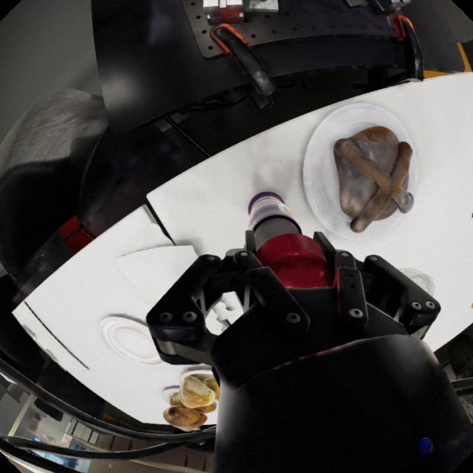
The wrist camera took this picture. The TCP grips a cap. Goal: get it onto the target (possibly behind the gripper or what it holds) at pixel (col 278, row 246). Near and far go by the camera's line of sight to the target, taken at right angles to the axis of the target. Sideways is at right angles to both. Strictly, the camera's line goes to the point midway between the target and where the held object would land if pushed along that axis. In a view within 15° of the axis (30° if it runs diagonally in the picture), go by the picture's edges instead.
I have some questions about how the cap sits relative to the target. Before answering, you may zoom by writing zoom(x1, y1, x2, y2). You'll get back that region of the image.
zoom(220, 170, 370, 320)
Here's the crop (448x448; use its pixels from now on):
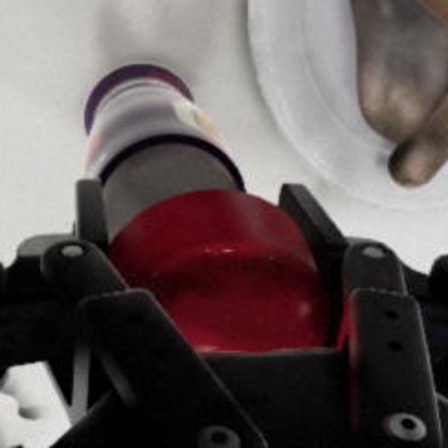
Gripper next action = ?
Swing the cap's back end 3° right and 7° closer to the camera, pivoting on its leading end. Move the cap 3.3 mm left and 1.7 mm farther from the camera. Then push it straight on.
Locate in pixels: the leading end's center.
(204, 281)
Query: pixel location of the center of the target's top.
(174, 227)
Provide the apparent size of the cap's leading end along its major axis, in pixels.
215 px
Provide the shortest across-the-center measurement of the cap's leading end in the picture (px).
166 px
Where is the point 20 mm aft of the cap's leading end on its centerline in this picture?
(218, 340)
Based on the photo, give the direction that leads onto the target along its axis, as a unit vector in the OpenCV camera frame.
[0.04, -0.40, 0.92]
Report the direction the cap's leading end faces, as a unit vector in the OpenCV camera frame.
[0.04, -0.52, 0.86]
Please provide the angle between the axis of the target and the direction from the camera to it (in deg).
27°
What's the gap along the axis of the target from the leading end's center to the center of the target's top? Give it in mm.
34.6 mm
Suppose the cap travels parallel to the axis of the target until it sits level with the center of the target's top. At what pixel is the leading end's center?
(183, 218)
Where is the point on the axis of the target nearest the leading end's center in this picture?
(193, 292)
